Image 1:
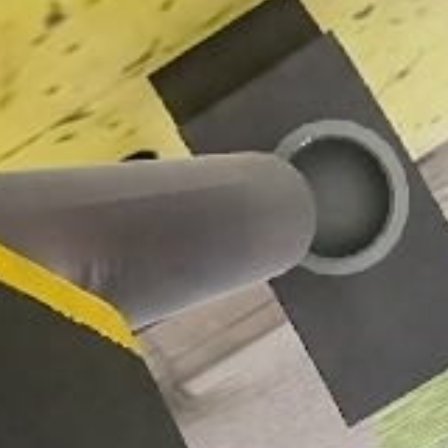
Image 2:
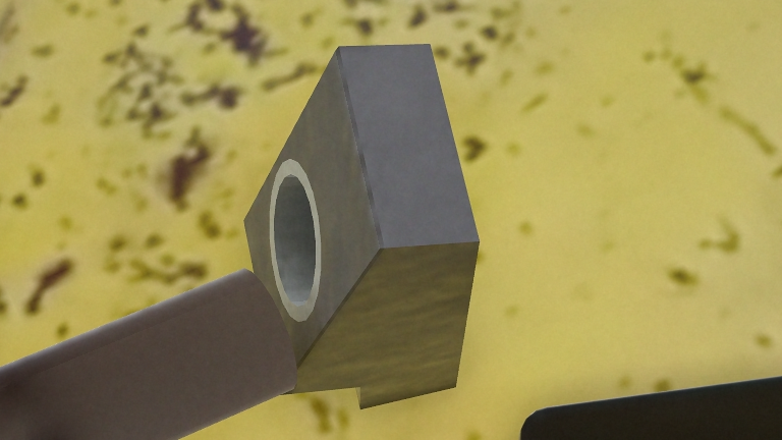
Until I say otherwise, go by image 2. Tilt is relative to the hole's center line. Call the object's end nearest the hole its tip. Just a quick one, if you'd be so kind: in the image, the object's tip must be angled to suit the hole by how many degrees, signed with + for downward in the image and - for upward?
+17°

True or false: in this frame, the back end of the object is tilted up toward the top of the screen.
False

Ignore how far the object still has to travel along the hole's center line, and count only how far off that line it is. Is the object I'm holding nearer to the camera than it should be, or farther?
It's nearer than it should be.

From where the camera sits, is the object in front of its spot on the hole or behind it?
in front

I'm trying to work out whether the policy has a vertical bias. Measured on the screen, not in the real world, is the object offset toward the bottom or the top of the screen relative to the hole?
Bottom
